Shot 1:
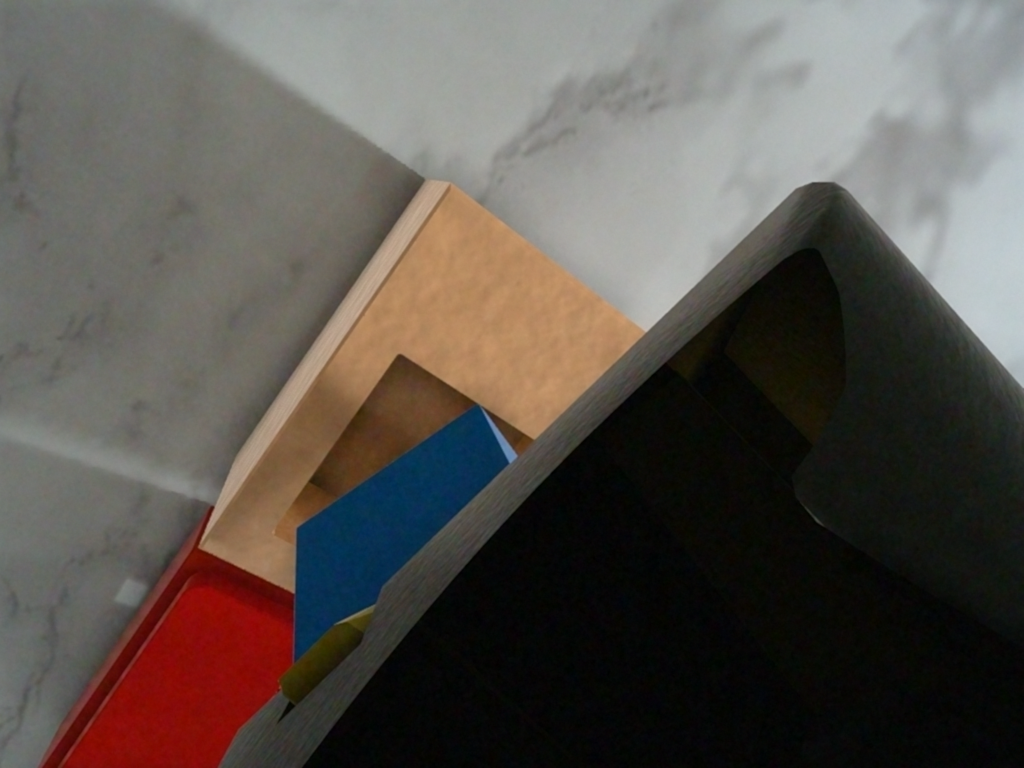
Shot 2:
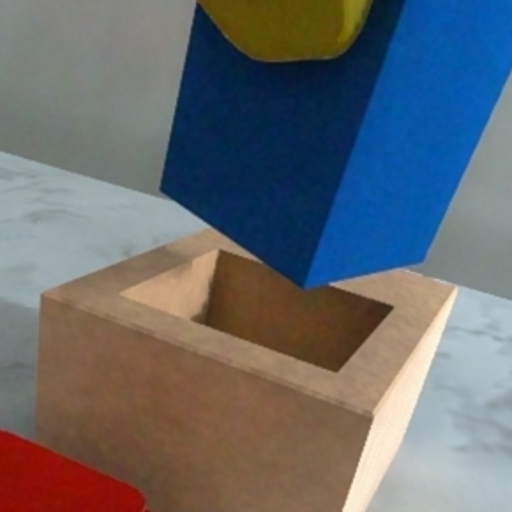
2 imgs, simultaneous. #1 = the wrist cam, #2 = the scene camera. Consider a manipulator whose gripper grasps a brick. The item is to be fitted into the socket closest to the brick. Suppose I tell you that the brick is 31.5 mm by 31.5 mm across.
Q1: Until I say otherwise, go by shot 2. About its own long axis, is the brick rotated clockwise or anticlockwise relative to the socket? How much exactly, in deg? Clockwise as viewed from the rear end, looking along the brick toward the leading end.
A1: Clockwise, 20°
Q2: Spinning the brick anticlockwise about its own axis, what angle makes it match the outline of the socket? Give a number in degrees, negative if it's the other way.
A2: 20
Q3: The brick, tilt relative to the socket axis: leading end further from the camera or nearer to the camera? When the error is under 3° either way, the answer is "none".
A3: Further
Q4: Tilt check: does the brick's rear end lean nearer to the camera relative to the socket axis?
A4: Yes
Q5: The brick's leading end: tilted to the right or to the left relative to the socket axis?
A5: Left
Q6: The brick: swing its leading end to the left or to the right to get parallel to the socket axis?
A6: Right
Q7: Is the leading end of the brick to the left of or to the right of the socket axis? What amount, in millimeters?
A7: Right, 1.6 mm
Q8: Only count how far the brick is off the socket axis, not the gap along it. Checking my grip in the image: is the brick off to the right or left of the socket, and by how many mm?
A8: Right, 1.6 mm
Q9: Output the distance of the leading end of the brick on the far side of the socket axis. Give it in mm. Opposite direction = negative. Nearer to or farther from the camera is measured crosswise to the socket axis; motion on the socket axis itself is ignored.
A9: 0.4
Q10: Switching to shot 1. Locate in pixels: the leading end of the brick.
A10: (447, 534)
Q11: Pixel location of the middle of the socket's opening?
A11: (427, 498)
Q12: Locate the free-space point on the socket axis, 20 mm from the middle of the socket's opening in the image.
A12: (441, 560)
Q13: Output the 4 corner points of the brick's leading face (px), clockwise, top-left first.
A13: (294, 527), (478, 402), (579, 540), (420, 648)
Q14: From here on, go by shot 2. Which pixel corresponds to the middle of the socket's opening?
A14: (267, 300)
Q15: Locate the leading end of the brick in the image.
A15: (294, 228)
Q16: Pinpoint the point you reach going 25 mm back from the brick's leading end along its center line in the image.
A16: (350, 56)
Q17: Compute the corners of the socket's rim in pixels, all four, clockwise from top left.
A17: (116, 293), (218, 248), (395, 306), (336, 373)
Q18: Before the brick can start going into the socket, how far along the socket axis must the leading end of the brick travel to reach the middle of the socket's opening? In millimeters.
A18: 12.5 mm
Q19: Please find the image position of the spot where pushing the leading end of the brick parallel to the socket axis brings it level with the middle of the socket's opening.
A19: (277, 302)
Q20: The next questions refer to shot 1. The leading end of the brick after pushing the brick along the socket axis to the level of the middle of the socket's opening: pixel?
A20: (438, 498)
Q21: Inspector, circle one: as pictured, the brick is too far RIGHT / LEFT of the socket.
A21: Right
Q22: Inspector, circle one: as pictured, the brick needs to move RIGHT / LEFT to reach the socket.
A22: Left
